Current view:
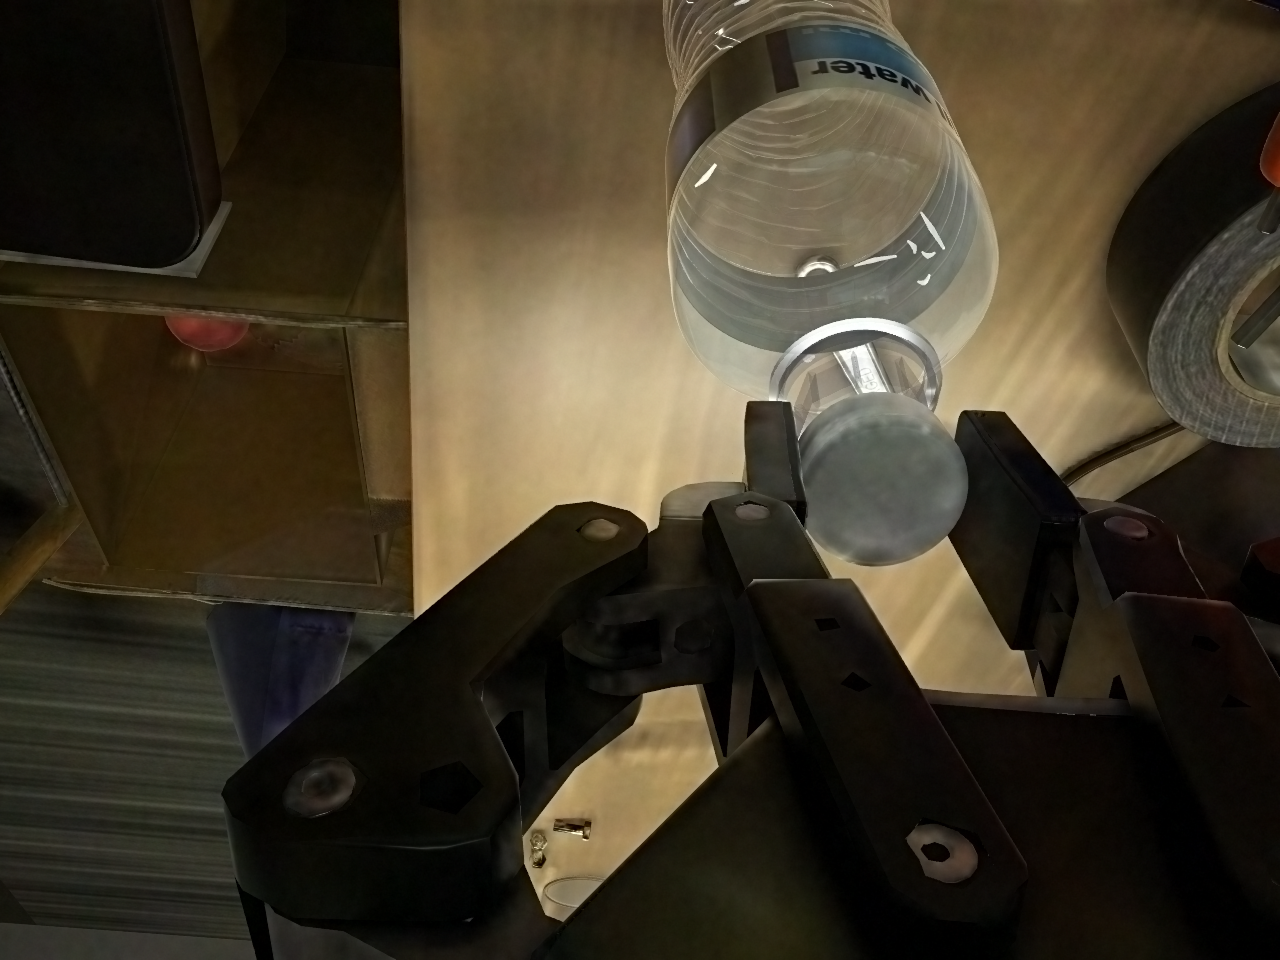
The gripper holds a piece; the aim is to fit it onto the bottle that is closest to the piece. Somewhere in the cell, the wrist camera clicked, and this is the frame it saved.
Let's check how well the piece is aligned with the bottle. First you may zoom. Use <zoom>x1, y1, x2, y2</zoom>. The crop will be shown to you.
<zoom>760, 320, 1000, 560</zoom>
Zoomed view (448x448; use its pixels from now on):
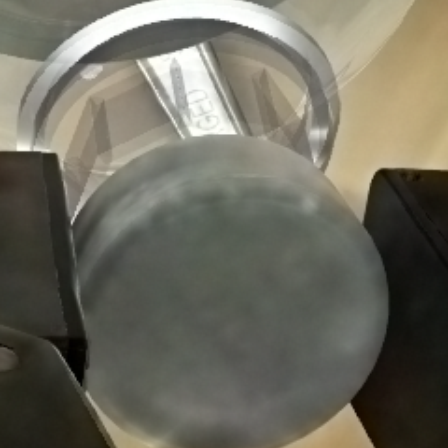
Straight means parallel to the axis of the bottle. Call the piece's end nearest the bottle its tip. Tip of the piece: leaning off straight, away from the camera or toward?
Away
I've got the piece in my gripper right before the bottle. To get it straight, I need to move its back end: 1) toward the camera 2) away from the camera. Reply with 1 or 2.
2
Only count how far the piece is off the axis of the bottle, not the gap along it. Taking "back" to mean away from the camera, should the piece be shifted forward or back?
forward
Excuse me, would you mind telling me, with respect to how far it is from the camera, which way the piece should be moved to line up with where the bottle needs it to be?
Nearer the camera
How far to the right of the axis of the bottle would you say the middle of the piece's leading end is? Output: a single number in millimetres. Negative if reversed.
0.0
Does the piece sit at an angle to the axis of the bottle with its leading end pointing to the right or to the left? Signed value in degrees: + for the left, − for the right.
+4
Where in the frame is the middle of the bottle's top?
x=193, y=205
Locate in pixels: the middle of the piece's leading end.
x=207, y=275
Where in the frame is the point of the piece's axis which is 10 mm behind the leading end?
x=227, y=329
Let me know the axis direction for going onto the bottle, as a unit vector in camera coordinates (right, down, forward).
[0.02, -0.73, 0.68]
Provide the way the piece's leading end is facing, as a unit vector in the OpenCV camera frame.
[0.04, -0.46, 0.89]
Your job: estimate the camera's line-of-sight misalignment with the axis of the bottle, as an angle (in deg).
45 degrees
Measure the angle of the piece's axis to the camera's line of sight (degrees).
28 degrees
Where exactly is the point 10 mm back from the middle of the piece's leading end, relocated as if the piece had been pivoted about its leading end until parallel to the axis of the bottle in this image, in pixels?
x=223, y=361
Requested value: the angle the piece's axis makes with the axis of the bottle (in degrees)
20 degrees
